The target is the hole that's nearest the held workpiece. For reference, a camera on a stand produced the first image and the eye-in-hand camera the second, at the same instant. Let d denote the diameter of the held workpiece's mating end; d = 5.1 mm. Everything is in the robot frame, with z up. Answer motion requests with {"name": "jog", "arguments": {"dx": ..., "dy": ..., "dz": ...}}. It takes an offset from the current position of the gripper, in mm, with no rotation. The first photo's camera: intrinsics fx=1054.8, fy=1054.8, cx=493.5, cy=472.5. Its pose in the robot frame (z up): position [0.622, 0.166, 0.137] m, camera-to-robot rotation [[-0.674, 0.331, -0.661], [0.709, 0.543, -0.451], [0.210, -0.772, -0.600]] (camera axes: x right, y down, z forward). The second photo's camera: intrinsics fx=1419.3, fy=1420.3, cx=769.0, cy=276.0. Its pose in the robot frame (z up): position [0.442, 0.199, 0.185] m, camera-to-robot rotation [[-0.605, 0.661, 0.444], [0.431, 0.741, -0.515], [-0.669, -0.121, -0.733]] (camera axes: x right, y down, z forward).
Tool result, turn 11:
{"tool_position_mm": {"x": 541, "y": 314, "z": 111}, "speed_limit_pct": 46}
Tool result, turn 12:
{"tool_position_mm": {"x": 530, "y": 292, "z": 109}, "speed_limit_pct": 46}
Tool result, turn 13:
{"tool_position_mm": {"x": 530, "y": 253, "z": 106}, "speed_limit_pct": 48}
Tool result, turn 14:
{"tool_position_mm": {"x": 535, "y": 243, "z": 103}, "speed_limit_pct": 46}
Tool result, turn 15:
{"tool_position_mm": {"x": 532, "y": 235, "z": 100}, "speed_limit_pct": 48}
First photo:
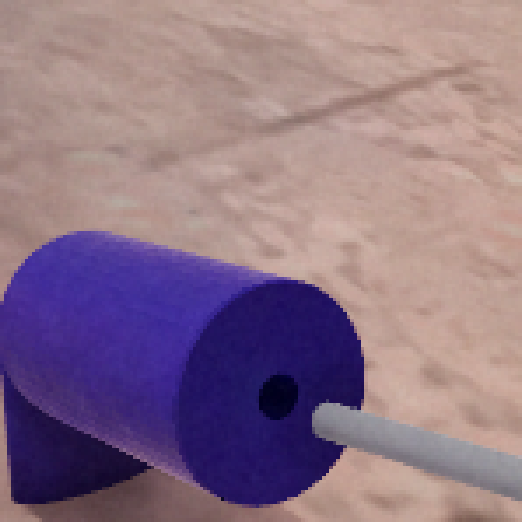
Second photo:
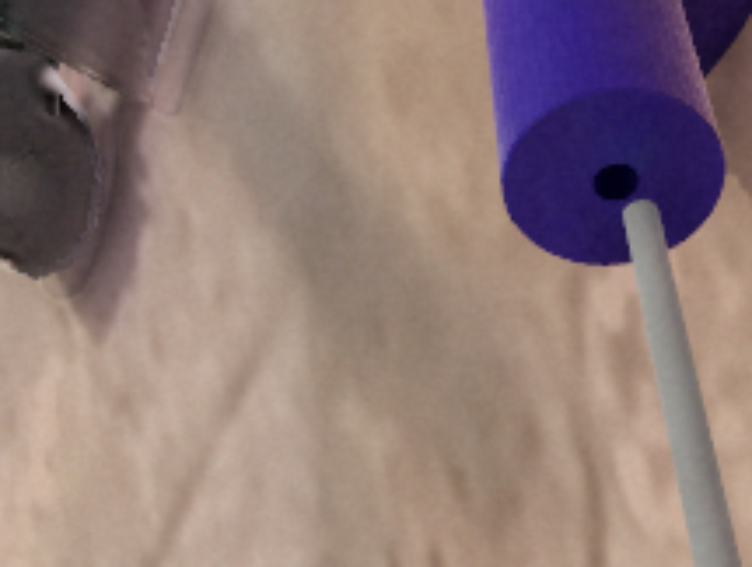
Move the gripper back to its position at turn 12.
{"name": "jog", "arguments": {"dx": -2, "dy": 57, "dz": 9}}
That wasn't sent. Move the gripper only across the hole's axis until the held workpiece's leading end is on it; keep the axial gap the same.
{"name": "jog", "arguments": {"dx": 2, "dy": -1, "dz": 2}}
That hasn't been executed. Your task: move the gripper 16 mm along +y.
{"name": "jog", "arguments": {"dx": 0, "dy": 16, "dz": 0}}
